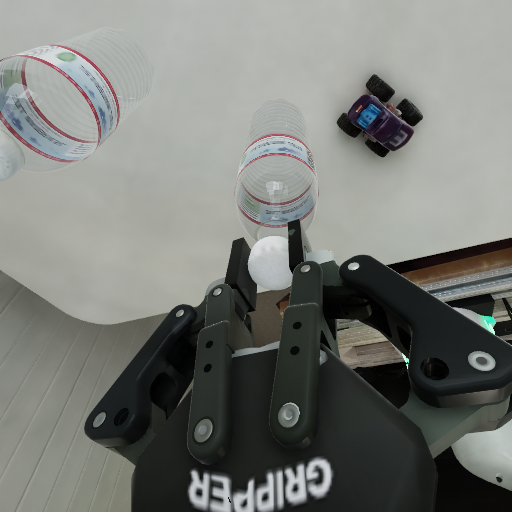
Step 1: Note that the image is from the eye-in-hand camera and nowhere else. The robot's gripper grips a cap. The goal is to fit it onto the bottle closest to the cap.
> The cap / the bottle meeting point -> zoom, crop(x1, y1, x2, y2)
crop(210, 180, 330, 300)
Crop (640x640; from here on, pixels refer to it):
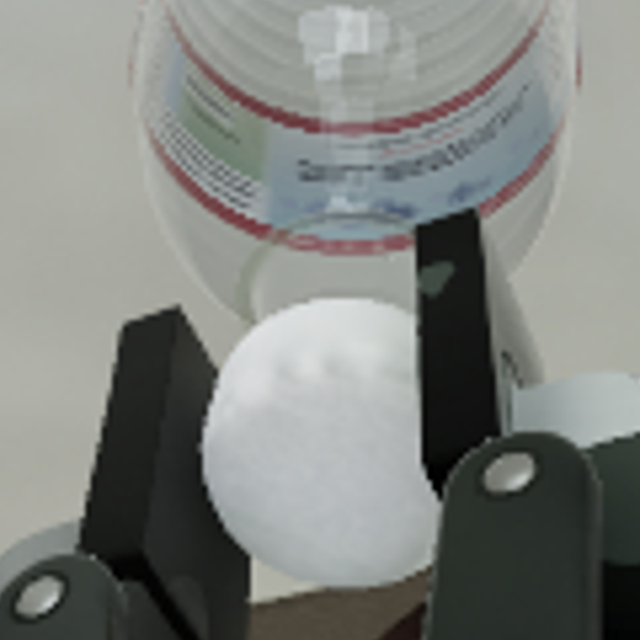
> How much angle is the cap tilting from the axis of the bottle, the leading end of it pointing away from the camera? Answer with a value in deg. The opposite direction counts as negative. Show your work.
Leading end at (348, 422)
10 mm back along its center line: (340, 469)
If it were straight, that would be at (349, 494)
The difference has a component of 20.6 px nearer to the camera
At about 6.81 px/mm, that's 20.6 / 6.81 = 3.0 mm
Its rear end leans asin(3.0 / 10) = 17° that way, so its leading end points further from the camera
Answer: 17
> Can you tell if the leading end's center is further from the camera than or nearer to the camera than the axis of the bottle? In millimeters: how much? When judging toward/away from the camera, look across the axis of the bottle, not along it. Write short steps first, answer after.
Leading end at (348, 422), bottle at (349, 359)
Gap along the axis ≈ 19.3 mm
Pushed straight on, it lands at (348, 299)
Its miss has a component of 59.6 px nearer to the camera
Scale that way ≈ 6.47 px/mm
Offset = 59.6 / 6.47 = 9.2 mm
Answer: nearer, 9.2 mm
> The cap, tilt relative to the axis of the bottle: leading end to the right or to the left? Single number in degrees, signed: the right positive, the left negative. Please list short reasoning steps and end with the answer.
Leading end at (348, 422)
10 mm back along its center line: (340, 469)
If it were straight, that would be at (349, 494)
The difference has a component of 8.6 px to the left
At about 10.16 px/mm, that's 8.6 / 10.16 = 0.8 mm
Its rear end leans asin(0.8 / 10) = 5° that way, so its leading end points to the right
Answer: 5
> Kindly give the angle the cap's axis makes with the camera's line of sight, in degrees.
28°
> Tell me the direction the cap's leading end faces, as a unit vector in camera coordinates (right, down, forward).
[0.14, -0.46, 0.88]
